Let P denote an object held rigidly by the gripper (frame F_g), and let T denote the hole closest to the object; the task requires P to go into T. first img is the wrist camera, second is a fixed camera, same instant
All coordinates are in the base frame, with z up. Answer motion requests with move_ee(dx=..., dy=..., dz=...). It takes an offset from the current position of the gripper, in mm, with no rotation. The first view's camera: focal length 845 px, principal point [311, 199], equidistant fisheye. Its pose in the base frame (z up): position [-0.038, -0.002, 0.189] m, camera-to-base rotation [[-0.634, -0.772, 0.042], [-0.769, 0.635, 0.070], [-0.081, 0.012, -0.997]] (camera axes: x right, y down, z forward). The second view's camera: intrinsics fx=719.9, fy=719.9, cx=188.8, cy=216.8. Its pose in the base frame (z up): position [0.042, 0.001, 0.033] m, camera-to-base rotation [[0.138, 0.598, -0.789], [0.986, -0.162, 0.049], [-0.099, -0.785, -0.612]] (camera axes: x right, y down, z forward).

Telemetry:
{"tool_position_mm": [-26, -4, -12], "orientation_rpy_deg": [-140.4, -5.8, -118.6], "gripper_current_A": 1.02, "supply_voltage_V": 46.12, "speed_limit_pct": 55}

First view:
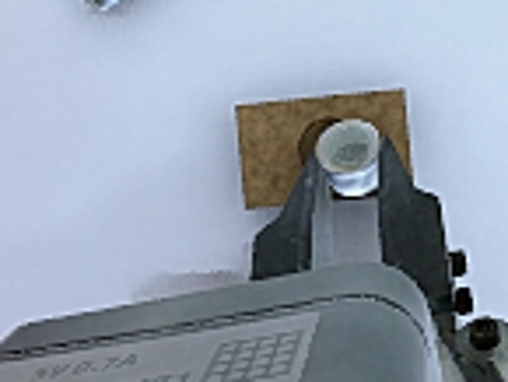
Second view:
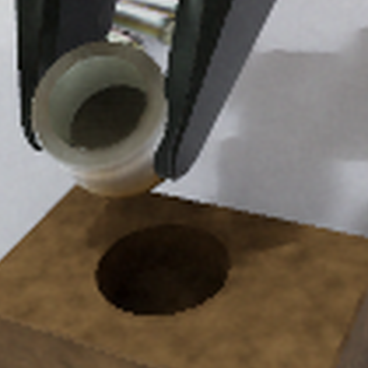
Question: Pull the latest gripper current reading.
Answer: 1.02 A

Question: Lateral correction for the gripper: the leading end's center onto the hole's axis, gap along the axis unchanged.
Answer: move_ee(dx=10, dy=2, dz=0)
